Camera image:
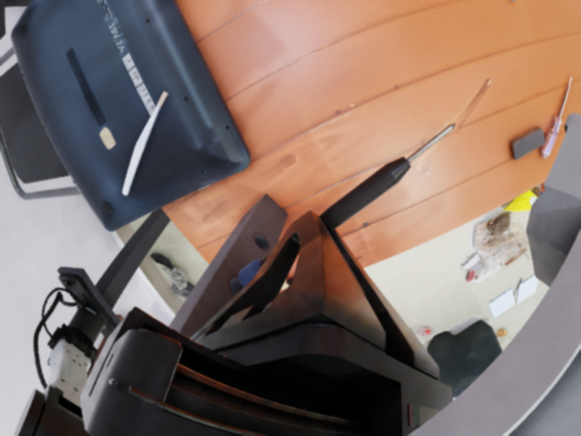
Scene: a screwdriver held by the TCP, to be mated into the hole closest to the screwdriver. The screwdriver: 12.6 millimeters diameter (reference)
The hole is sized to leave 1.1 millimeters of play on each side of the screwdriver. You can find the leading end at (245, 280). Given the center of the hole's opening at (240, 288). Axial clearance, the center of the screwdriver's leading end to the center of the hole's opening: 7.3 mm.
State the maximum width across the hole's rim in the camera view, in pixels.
25
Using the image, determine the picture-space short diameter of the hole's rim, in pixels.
17
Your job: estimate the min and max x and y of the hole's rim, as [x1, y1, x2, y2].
[229, 277, 250, 299]
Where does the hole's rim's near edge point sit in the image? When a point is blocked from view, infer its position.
(233, 293)
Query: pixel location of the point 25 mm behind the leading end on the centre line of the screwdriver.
(274, 260)
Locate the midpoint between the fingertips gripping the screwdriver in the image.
(314, 226)
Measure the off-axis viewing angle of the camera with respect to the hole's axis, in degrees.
47
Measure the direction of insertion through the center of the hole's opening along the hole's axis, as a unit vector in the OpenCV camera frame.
[-0.69, 0.60, 0.41]
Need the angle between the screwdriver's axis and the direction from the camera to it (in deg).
46
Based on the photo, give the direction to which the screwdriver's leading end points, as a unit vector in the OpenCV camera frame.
[-0.69, 0.55, 0.47]
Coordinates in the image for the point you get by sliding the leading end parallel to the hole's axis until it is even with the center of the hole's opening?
(238, 285)
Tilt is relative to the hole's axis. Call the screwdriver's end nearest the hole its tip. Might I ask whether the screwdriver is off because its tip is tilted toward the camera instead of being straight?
No
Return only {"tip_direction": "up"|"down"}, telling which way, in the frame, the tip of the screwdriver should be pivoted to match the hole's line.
{"tip_direction": "down"}
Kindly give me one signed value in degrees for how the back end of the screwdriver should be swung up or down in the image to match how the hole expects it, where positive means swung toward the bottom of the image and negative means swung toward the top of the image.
-2°
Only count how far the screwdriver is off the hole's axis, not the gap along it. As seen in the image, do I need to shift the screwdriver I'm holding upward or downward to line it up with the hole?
downward
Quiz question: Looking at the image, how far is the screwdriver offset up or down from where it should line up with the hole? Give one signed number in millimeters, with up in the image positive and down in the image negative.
+1.8 mm
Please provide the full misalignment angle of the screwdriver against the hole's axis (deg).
4
